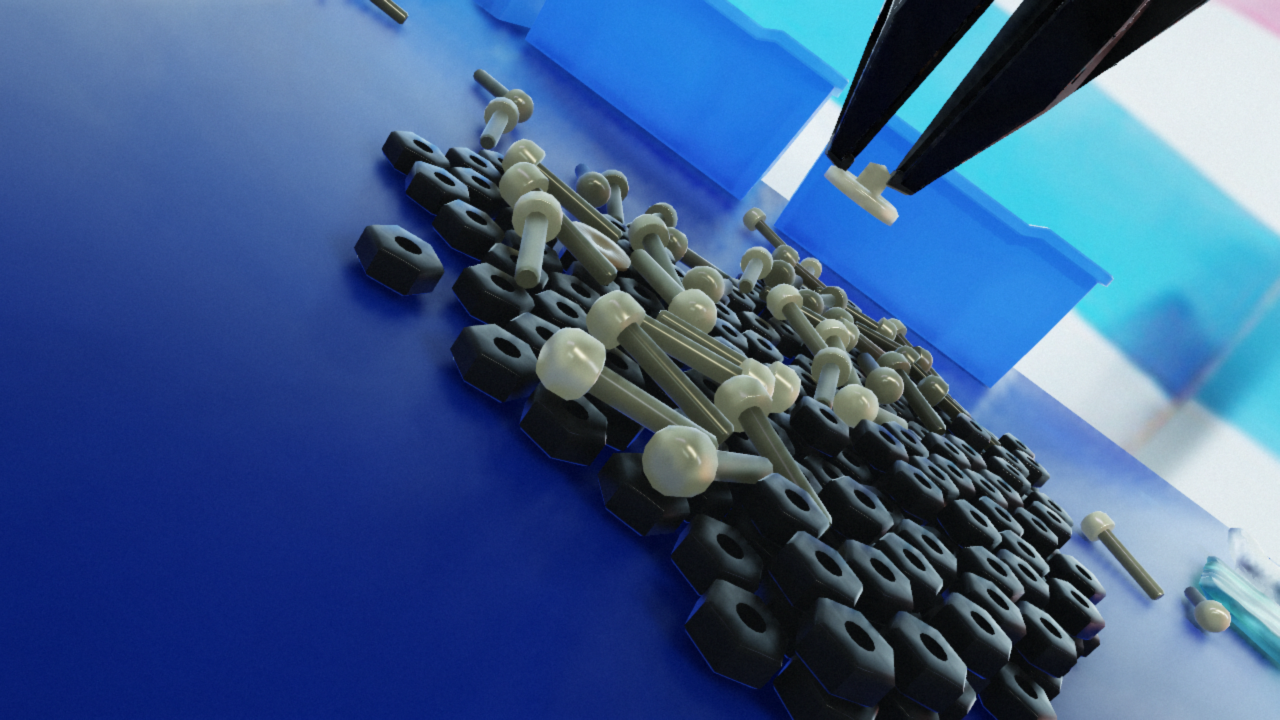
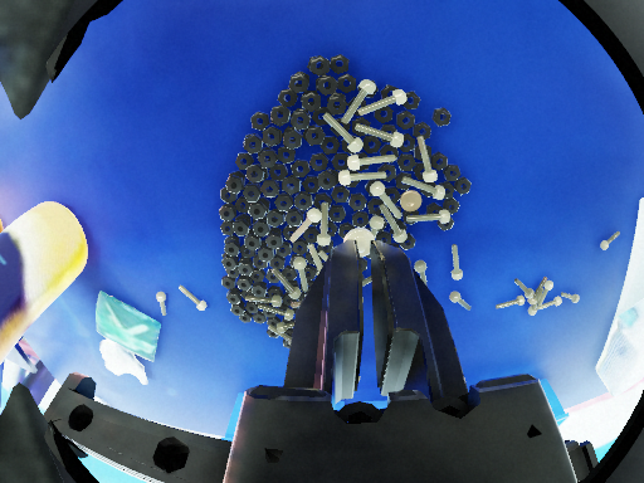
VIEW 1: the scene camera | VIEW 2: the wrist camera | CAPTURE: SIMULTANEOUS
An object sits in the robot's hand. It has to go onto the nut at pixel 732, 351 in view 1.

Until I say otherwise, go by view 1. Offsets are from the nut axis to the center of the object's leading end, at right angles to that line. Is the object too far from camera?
Yes

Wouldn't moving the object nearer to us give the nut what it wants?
Yes

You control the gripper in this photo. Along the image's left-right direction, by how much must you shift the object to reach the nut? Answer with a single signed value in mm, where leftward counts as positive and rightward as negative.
+0.6 mm

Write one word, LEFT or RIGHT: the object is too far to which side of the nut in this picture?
RIGHT

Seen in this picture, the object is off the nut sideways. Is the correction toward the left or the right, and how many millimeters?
Toward the left, 0.6 mm
